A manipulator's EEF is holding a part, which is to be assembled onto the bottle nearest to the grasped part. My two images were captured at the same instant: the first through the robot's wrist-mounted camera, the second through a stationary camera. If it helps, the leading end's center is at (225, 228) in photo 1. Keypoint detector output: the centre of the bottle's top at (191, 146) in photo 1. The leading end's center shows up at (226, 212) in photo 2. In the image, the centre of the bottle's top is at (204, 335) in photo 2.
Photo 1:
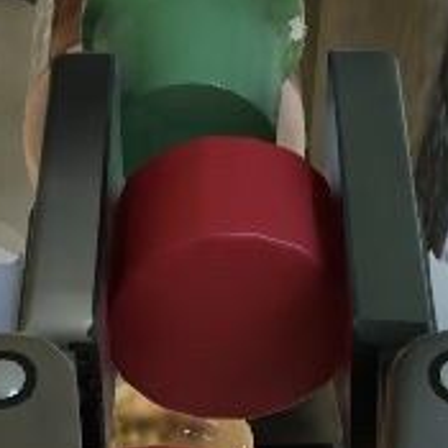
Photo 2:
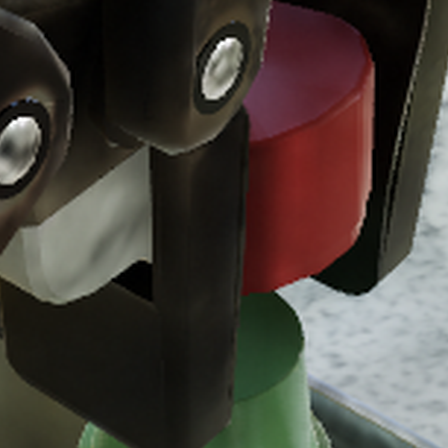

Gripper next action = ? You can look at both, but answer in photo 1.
Swing the part's rear end 5° farther from the camera, pivoting on its leading end. Move the part 3.3 mm left. Then slide it straight on.
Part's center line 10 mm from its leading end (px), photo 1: (227, 298)
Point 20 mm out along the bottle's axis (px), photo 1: (191, 289)
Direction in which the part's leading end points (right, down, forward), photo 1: [0.04, -0.55, 0.84]
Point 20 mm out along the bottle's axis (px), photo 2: (208, 166)
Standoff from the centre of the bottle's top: 12.4 mm
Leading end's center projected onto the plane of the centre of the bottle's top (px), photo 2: (222, 313)
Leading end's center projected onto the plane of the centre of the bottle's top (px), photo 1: (223, 142)
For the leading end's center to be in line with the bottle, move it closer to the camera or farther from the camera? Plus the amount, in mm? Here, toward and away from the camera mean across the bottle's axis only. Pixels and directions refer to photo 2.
Closer, 3.0 mm
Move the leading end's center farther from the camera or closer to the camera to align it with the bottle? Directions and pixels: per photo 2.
Closer
